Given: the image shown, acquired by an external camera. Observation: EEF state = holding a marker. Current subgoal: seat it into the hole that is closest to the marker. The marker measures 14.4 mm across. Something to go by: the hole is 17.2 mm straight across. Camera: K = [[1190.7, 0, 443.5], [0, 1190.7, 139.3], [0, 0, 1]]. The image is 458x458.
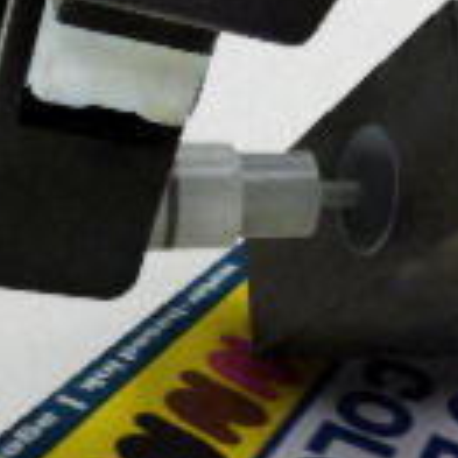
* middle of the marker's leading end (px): x=362, y=193
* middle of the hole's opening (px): x=366, y=189
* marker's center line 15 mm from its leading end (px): x=257, y=194
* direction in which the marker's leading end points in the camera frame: [0.92, 0.00, 0.39]
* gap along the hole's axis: 0.7 mm
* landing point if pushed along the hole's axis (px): x=366, y=193
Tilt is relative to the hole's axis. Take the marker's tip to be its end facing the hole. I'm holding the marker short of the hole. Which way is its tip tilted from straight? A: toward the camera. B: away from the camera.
A
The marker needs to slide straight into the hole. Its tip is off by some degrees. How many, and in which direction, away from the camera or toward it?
9 degrees, toward the camera.
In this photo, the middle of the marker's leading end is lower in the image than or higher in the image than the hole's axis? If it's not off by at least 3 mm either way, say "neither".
neither
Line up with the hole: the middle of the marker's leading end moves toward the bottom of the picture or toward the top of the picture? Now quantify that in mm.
0.5 mm up
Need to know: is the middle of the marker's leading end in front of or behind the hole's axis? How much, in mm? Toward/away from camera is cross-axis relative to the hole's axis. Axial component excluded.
0.2 mm in front
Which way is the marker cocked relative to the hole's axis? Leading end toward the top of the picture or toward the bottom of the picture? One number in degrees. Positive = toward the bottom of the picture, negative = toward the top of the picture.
-5
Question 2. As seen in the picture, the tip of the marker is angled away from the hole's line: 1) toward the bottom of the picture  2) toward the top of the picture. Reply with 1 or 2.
2
